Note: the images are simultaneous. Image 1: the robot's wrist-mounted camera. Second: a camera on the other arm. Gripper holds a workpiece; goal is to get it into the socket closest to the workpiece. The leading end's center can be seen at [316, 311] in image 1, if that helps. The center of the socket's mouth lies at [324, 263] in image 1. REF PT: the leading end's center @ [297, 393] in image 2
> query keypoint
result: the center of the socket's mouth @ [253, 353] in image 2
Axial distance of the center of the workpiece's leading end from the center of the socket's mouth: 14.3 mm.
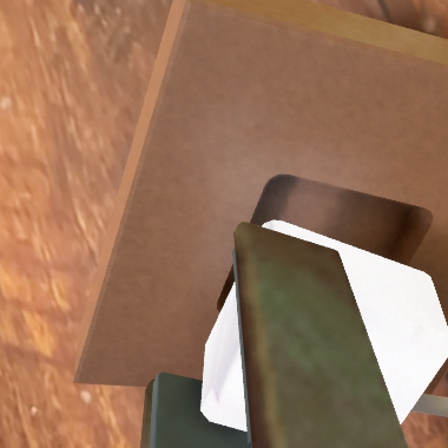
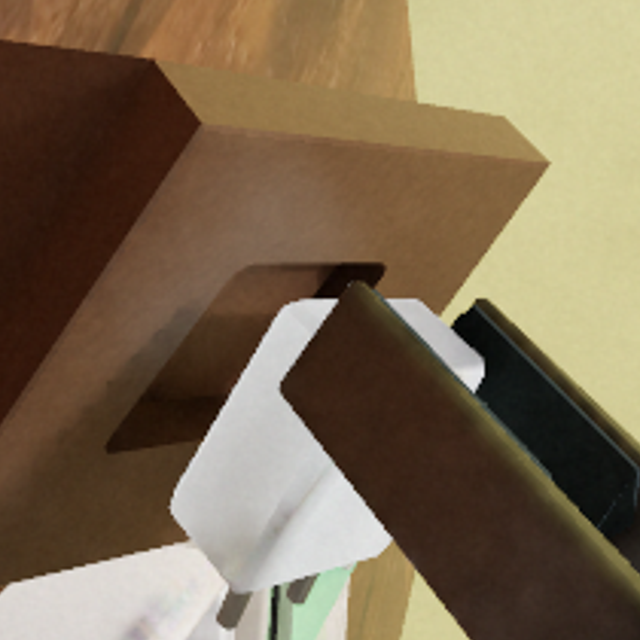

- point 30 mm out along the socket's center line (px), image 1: [355, 361]
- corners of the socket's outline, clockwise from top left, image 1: [270, 172], [443, 203], [367, 335], [209, 321]
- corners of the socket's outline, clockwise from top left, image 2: [230, 263], [391, 262], [273, 428], [98, 455]
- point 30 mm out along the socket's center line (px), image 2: [339, 478]
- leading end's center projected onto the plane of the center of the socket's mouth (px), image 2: [258, 336]
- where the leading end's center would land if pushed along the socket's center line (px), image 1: [304, 268]
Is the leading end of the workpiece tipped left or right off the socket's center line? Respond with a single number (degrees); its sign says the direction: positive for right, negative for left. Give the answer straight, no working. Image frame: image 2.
-8
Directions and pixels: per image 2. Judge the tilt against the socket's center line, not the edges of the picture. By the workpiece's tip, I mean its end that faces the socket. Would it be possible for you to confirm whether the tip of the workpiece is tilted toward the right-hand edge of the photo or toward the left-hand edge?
It is tilted toward the left-hand edge.
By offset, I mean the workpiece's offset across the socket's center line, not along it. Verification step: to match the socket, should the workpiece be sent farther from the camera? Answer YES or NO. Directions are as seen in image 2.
YES
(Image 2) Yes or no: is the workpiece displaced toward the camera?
Yes
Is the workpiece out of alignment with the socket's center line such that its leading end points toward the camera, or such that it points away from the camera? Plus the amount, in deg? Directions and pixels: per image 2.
away, 4 degrees
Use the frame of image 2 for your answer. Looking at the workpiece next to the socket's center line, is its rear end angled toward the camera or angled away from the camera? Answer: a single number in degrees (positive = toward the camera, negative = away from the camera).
4
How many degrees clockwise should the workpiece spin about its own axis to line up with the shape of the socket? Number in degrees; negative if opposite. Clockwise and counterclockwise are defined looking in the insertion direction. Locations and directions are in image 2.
-2
